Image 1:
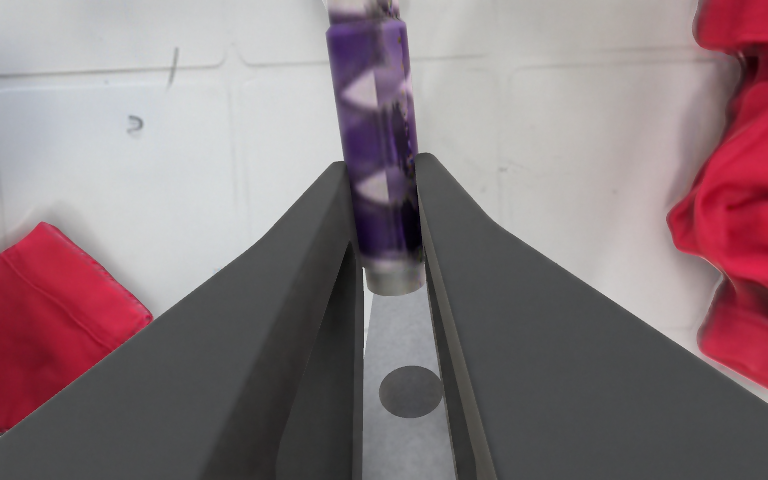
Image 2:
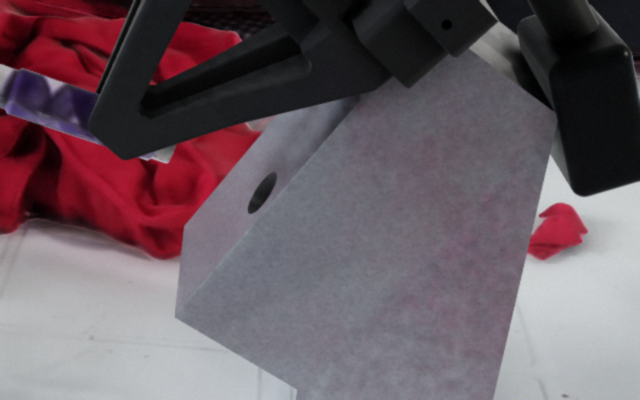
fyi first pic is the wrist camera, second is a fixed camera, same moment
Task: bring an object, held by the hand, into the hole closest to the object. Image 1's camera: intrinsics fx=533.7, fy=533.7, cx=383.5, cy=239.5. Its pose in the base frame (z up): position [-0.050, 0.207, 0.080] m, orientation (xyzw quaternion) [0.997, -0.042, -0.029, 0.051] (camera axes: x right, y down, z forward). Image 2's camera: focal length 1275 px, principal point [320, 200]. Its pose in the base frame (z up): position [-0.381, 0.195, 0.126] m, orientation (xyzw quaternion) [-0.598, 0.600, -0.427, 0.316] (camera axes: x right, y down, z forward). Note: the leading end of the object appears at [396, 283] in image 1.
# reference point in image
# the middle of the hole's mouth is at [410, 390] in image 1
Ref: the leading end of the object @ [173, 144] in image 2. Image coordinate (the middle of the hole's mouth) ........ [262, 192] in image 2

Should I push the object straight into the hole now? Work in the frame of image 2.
Not yet. Tilt the object's rear end 14° up in the image and 4° toward the camera, pivoting on its leading end. Shift the object 2 mm up in the image. Then guide it straight in.
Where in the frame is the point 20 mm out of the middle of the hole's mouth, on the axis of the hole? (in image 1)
[403, 325]
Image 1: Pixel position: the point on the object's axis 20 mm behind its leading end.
[384, 181]
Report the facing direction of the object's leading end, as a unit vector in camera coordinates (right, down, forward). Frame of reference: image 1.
[0.12, 0.92, 0.36]
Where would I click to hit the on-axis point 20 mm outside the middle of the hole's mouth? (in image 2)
[205, 155]
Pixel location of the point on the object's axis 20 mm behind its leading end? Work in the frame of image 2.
[104, 121]
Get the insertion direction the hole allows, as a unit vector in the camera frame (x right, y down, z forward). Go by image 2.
[0.79, 0.52, 0.33]
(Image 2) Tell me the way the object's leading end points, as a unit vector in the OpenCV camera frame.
[0.91, 0.31, 0.26]
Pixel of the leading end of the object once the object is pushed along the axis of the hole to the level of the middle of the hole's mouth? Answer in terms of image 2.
[258, 199]
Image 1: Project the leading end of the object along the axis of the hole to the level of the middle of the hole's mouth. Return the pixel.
[408, 383]
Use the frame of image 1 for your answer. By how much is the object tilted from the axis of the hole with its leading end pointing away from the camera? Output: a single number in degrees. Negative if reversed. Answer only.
-15
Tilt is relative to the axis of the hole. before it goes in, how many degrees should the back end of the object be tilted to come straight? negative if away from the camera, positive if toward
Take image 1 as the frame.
+15°
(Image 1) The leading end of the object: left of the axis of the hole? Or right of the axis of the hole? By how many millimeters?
0 mm
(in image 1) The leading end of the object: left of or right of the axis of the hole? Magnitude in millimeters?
0 mm
